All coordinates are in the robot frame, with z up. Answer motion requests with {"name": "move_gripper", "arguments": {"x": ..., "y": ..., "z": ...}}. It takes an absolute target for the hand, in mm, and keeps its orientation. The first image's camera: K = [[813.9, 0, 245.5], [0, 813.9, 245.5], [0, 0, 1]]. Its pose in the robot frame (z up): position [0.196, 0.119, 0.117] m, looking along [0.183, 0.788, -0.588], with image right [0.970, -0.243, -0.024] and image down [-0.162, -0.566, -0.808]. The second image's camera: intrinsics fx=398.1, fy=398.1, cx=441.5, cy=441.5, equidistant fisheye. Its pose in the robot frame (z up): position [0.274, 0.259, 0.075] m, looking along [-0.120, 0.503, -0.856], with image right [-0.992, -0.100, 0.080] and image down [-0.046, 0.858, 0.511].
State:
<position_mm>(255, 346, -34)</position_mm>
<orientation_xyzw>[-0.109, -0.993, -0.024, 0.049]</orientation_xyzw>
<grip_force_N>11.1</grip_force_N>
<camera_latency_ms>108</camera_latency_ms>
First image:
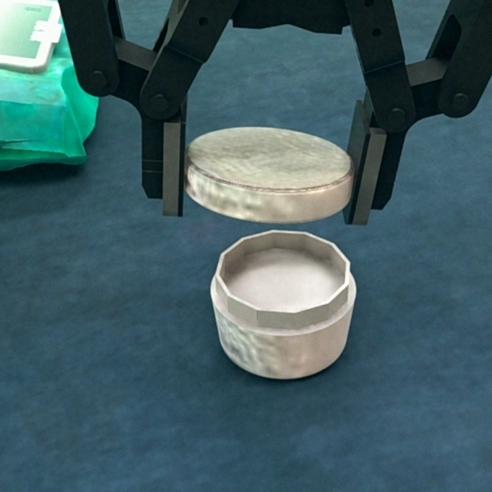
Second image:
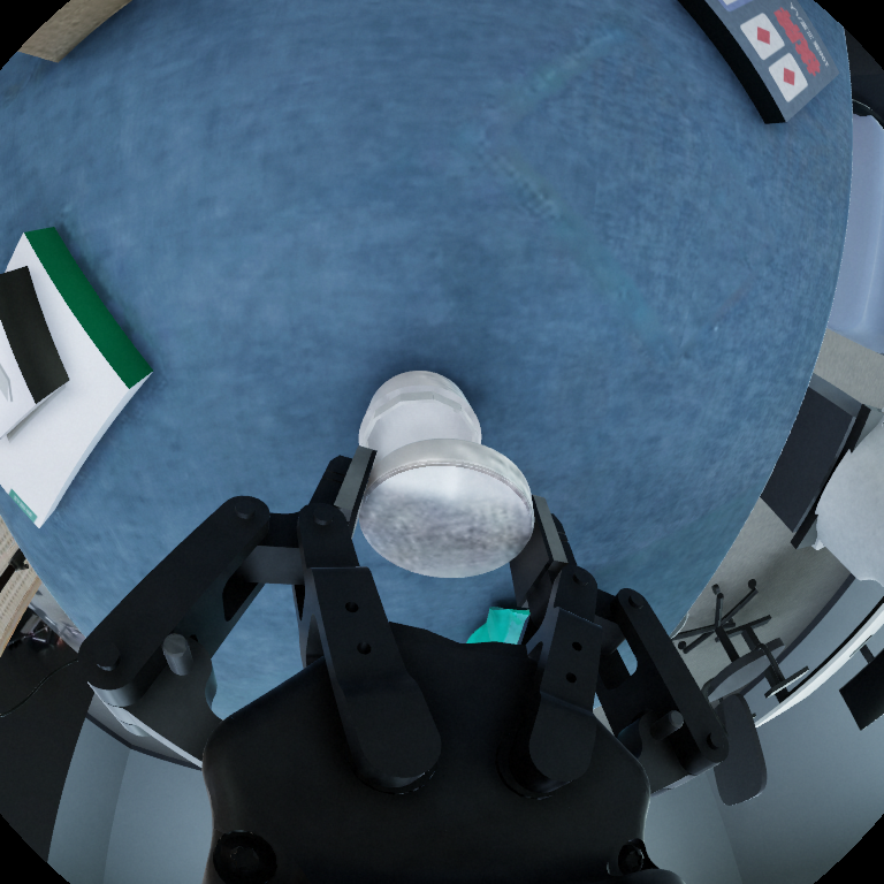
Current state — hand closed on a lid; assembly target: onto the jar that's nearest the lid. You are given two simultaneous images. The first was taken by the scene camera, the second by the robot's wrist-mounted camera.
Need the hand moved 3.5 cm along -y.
{"name": "move_gripper", "arguments": {"x": 255, "y": 311, "z": -34}}

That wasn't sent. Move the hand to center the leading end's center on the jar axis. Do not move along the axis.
{"name": "move_gripper", "arguments": {"x": 262, "y": 350, "z": -34}}
